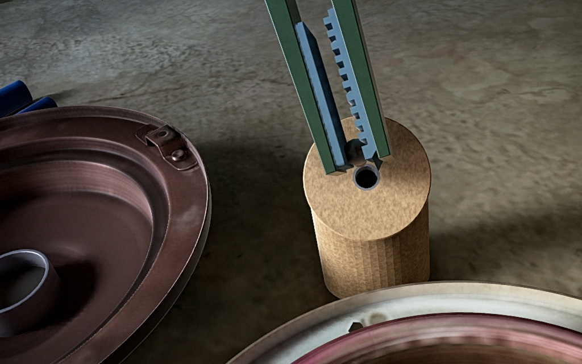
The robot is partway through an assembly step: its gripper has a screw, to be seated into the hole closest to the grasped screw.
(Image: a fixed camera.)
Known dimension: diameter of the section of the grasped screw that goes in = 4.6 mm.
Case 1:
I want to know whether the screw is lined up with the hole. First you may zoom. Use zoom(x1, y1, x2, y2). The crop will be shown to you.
zoom(320, 130, 420, 230)
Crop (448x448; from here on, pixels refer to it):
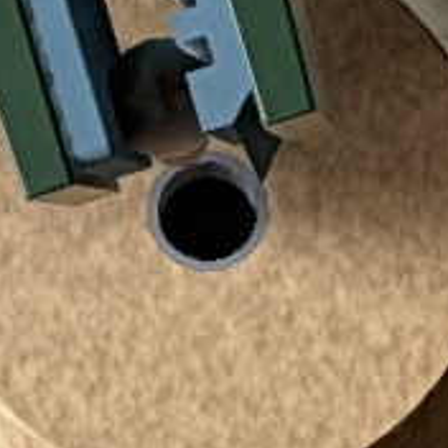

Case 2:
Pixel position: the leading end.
[178, 138]

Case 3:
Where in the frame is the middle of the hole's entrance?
[207, 211]

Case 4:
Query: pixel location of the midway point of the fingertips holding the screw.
[183, 148]

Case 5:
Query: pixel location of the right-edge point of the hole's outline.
[258, 210]

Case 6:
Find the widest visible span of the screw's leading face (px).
64 px

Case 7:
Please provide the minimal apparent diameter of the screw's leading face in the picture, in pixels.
61 px

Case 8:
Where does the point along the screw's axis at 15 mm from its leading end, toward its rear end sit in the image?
[162, 93]

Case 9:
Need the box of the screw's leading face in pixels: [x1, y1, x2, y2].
[146, 107, 210, 169]

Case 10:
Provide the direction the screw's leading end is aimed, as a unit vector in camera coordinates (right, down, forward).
[0.18, 0.17, 0.97]

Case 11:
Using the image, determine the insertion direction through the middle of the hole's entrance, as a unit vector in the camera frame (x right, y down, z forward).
[0.13, 0.10, 0.99]

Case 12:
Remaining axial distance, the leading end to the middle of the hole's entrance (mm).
Can't tell exactly from nearly end-on: probably 0 to 13 mm. A side view would help.

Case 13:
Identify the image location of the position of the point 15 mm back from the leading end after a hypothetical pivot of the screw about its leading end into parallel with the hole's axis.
[174, 108]

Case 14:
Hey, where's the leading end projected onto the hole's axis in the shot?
[206, 196]

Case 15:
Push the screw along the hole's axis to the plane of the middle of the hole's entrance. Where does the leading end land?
[181, 155]

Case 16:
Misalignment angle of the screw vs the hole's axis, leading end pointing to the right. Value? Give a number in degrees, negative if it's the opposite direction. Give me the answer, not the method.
3

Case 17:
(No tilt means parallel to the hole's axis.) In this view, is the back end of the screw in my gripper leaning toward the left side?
Yes

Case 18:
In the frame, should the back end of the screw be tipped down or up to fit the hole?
down

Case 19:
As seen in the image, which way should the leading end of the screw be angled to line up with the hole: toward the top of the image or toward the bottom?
top

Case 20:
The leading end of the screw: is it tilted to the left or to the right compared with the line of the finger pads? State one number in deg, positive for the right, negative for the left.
-4

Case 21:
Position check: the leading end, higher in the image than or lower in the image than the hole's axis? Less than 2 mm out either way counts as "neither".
Higher

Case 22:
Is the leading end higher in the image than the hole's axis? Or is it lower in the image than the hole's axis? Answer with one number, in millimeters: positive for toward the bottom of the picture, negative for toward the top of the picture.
-4.3
